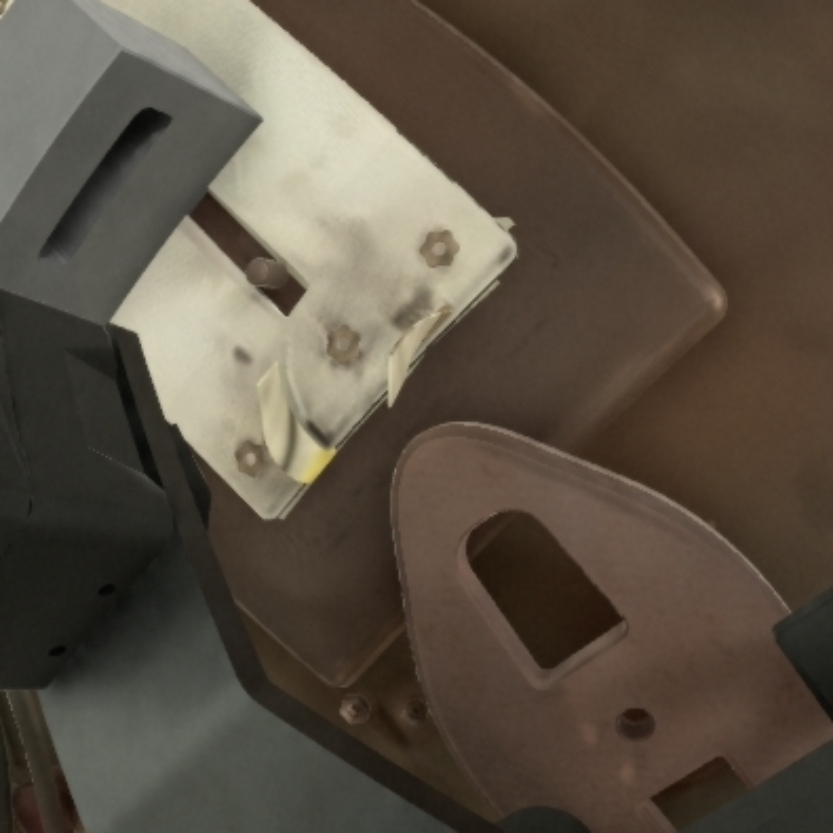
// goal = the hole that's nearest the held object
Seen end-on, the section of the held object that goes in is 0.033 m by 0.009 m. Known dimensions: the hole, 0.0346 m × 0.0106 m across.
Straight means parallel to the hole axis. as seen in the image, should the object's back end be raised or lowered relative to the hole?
it should be raised.
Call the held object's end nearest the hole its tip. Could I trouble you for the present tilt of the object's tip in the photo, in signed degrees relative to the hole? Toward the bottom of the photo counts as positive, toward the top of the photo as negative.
-7°
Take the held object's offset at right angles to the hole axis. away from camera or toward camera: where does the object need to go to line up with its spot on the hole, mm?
toward camera, 18.7 mm
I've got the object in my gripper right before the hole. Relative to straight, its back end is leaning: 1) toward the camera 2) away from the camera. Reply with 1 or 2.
2
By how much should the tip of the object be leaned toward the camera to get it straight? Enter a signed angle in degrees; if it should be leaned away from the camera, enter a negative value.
-4°
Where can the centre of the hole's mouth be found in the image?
(101, 187)
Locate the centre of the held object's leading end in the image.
(418, 435)
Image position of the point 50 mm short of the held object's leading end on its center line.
(579, 645)
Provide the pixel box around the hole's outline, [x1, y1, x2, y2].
[32, 104, 175, 264]
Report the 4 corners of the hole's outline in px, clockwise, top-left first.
(143, 104), (175, 117), (67, 264), (32, 262)
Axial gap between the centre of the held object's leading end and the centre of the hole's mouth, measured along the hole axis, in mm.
74.4 mm
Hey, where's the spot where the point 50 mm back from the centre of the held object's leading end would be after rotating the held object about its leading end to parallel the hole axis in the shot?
(607, 625)
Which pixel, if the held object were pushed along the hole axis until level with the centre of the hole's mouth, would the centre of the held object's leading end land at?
(172, 187)
